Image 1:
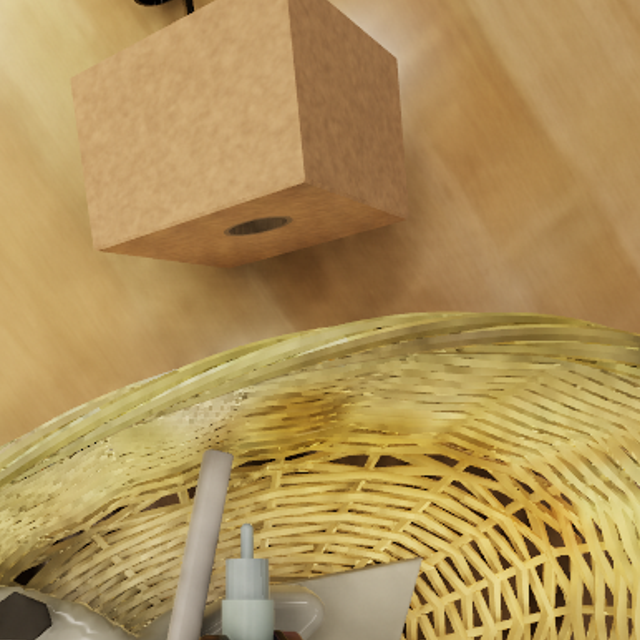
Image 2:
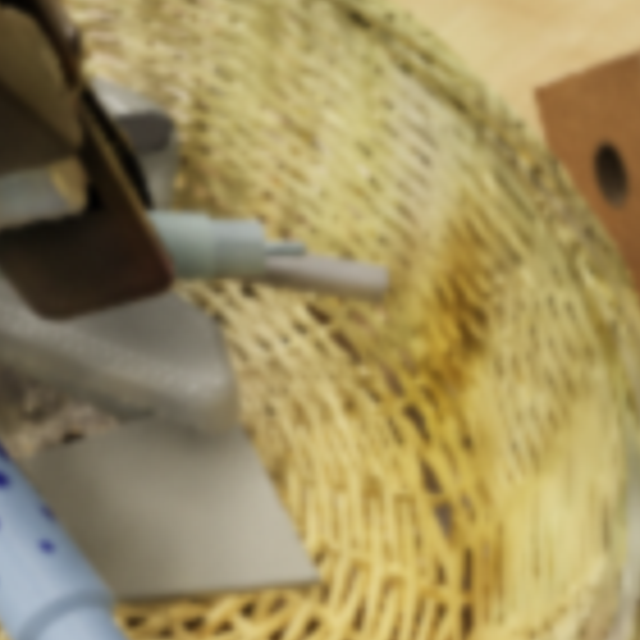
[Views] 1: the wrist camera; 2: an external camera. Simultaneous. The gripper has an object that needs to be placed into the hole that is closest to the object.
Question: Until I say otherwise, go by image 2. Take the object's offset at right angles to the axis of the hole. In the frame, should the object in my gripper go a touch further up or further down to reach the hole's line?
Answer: down
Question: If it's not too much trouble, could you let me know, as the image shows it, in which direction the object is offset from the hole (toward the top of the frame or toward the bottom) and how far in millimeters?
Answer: Toward the top of the frame, 2 mm
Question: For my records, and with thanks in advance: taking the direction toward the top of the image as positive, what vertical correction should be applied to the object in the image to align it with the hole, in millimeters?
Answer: -2 mm
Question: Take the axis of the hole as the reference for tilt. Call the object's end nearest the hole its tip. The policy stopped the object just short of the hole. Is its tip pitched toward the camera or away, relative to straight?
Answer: Its tip is pitched away from the camera.
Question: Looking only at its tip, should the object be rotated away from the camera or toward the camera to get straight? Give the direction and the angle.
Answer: Toward the camera, 3°
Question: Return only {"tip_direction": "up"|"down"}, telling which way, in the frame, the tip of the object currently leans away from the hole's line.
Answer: {"tip_direction": "down"}
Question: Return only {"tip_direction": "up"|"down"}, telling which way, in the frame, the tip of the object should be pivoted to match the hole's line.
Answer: {"tip_direction": "up"}
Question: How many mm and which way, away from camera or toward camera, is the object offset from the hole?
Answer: 10 mm away from the camera.
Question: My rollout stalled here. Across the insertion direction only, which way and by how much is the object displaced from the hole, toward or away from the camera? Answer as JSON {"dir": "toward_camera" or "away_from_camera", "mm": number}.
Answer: {"dir": "away_from_camera", "mm": 10}
